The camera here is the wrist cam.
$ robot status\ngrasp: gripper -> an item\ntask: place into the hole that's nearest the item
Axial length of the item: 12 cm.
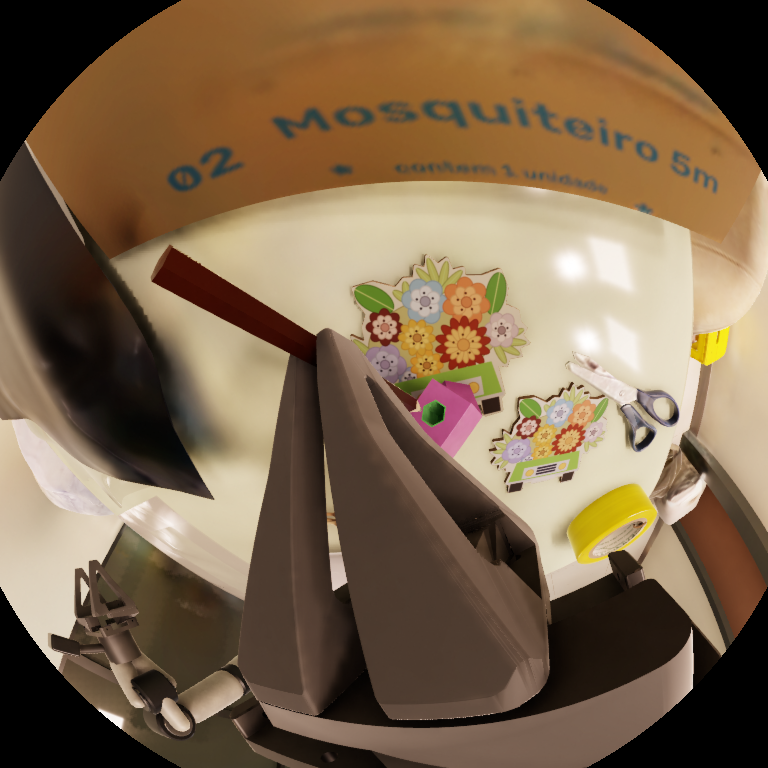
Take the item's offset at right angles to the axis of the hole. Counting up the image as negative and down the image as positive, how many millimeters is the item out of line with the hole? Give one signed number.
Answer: -1.0 mm
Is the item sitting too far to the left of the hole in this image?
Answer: Yes
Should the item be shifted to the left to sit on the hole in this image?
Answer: No
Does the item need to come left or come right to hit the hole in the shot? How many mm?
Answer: Right, 4.5 mm
